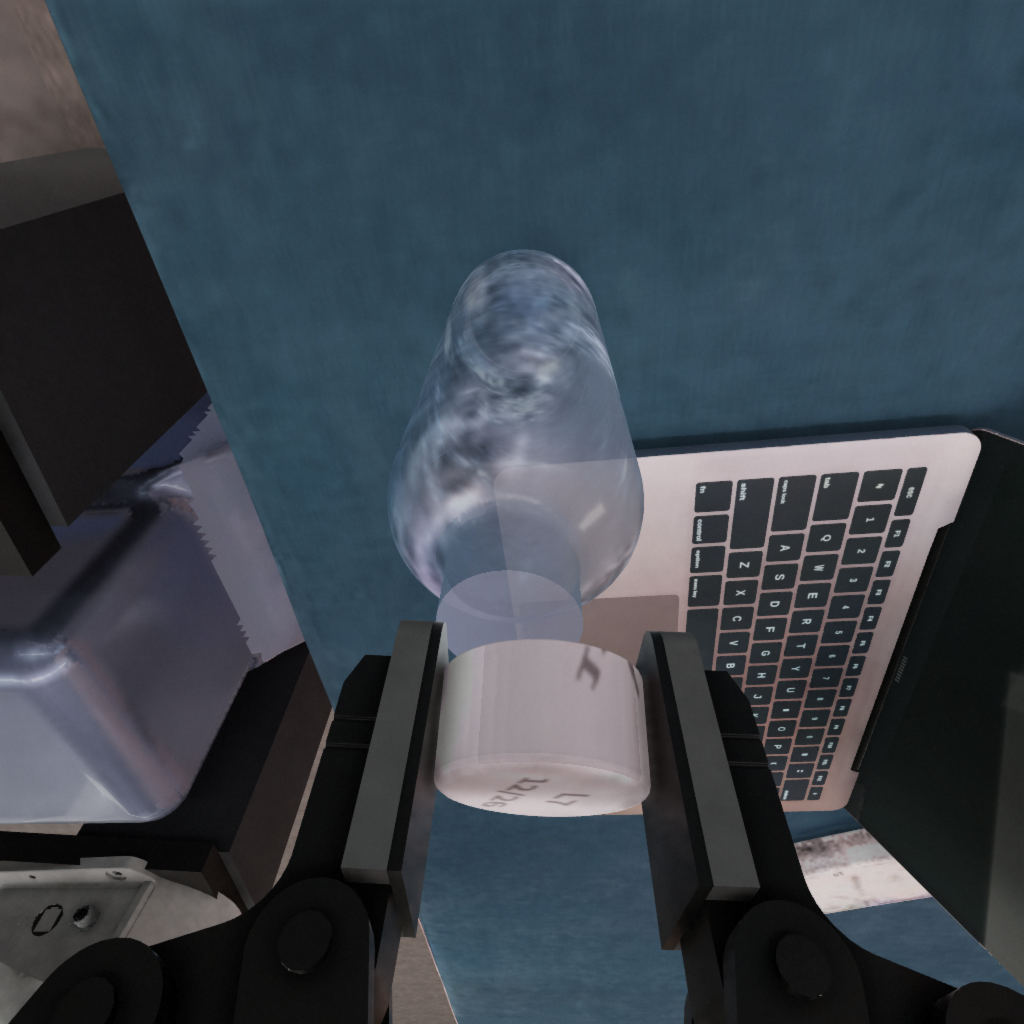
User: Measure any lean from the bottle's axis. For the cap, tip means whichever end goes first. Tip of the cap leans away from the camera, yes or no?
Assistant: No

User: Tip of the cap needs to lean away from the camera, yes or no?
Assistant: Yes

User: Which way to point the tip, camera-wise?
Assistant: Away from the camera.

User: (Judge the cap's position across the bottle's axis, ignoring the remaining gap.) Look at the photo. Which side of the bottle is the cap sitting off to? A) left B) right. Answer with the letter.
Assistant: B

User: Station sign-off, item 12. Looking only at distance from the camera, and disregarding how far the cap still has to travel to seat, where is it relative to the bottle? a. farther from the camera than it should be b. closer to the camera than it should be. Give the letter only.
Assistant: a
